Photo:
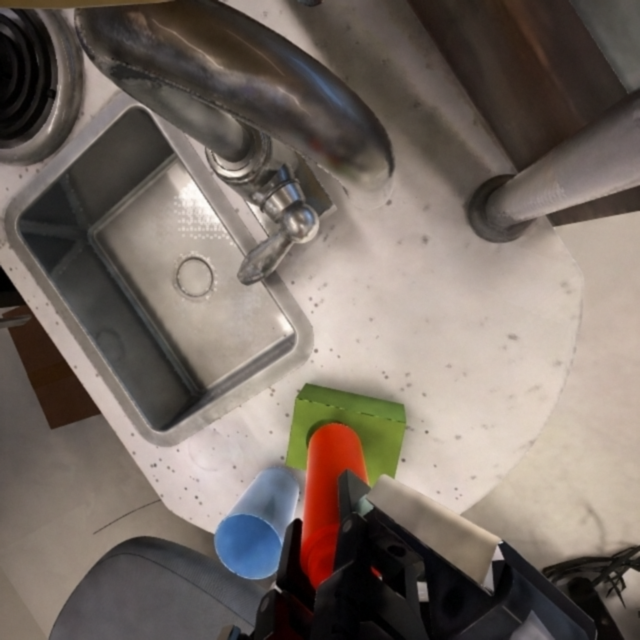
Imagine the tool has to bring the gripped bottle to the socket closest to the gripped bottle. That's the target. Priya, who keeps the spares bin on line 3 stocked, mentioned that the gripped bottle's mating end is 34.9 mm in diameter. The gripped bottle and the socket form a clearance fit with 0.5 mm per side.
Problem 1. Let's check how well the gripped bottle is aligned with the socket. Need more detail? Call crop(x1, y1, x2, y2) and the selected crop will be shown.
crop(280, 390, 390, 500)
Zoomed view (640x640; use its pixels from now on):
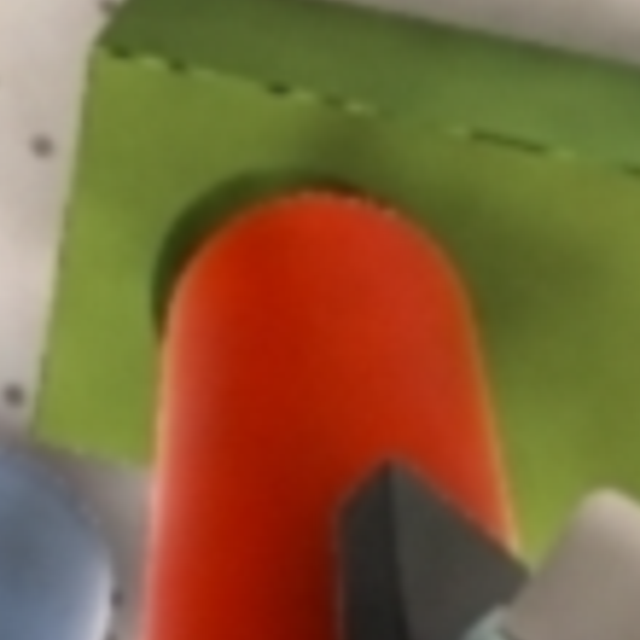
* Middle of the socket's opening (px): (293, 309)
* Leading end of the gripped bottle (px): (318, 334)
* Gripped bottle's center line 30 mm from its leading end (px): (331, 483)
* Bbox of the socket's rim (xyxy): [151, 168, 439, 447]
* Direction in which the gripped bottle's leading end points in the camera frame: [0.00, -0.13, 0.99]
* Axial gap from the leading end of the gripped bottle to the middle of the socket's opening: 1.7 cm
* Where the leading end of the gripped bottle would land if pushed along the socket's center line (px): (338, 266)
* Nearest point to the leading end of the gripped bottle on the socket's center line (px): (271, 379)
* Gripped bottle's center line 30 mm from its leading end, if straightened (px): (276, 485)

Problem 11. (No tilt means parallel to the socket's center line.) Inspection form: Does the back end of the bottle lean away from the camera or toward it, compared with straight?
The back end leans 4° toward the camera.

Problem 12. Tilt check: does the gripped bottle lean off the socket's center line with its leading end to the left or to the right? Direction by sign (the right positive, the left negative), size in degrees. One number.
-10

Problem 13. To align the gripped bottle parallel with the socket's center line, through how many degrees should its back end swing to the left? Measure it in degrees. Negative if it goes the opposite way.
10

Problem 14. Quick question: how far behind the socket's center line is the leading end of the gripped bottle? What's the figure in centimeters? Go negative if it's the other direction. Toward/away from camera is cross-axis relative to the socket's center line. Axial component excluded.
-0.7

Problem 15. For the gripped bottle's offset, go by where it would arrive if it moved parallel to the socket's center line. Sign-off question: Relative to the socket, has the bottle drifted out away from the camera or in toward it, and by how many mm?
In toward the camera, 7 mm
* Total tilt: 10°
